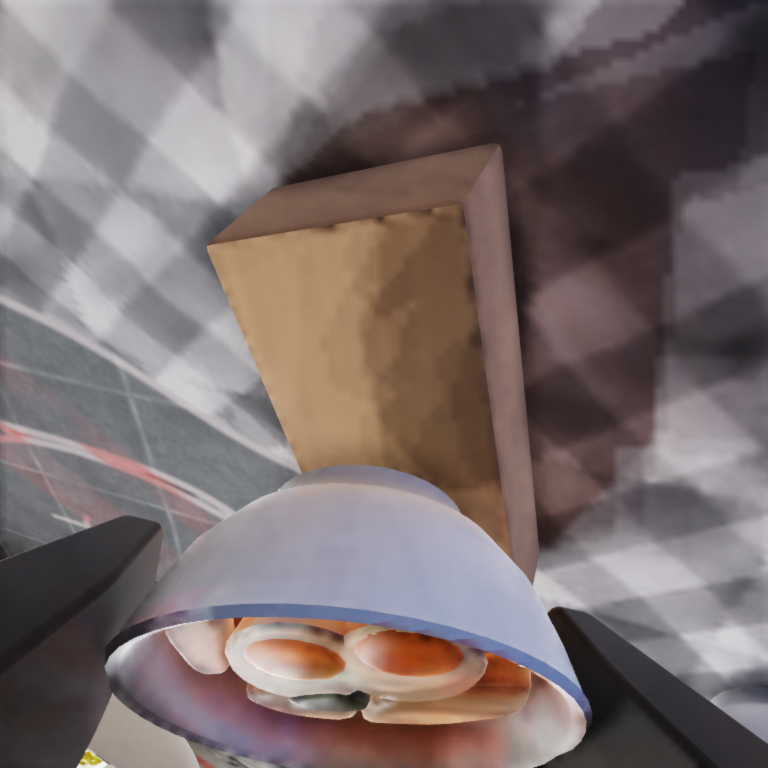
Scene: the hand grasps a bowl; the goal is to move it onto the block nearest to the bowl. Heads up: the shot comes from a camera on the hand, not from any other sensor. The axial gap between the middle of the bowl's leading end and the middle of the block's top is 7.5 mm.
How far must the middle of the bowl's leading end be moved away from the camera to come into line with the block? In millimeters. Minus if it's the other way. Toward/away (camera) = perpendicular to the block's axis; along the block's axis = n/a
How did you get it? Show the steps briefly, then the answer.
Leading end at (366, 522), block at (391, 474)
Gap along the axis ≈ 7.5 mm
Pushed straight on, it lands at (389, 474)
Its miss has a component of 1.5 px further from the camera
Scale that way ≈ 5.12 px/mm
Offset = 1.5 / 5.12 = 0.3 mm
Final answer: -0.3

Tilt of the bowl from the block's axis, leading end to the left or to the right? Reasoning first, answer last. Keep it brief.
Leading end at (366, 522)
20 mm back along its center line: (343, 715)
If it were straight, that would be at (286, 695)
The difference has a component of 60.7 px to the right
At about 11.17 px/mm, that's 60.7 / 11.17 = 5.4 mm
Its tail end leans asin(5.4 / 20) = 16° that way, so its leading end points to the left
Final answer: Left
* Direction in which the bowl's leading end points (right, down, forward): [0.09, -0.72, 0.69]
